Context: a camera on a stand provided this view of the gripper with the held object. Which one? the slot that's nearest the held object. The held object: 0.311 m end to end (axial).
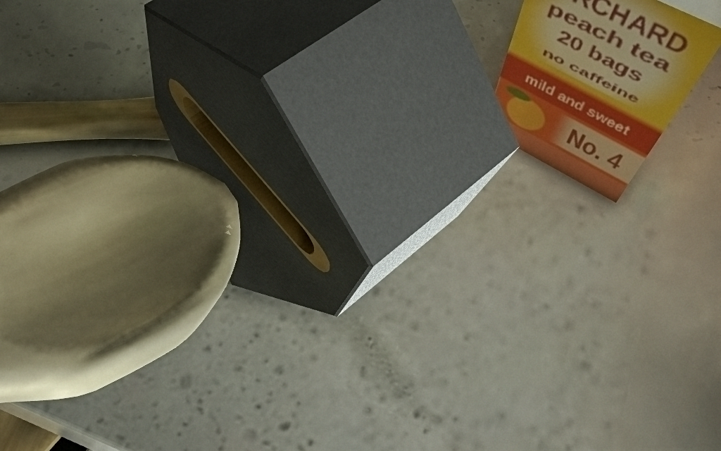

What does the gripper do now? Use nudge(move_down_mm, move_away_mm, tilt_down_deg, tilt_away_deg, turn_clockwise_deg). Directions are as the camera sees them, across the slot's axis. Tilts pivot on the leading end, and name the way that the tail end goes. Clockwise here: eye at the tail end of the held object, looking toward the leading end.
nudge(-1.9, -1.2, 7, 5, 0)

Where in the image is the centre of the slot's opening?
(247, 175)

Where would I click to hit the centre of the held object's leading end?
(231, 195)

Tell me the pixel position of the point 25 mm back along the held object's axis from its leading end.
(147, 238)

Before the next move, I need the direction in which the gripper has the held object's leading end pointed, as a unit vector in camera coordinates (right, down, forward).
[0.76, -0.45, 0.47]

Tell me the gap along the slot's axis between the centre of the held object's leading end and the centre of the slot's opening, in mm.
6.5

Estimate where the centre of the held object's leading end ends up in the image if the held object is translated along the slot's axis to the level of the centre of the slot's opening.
(250, 181)
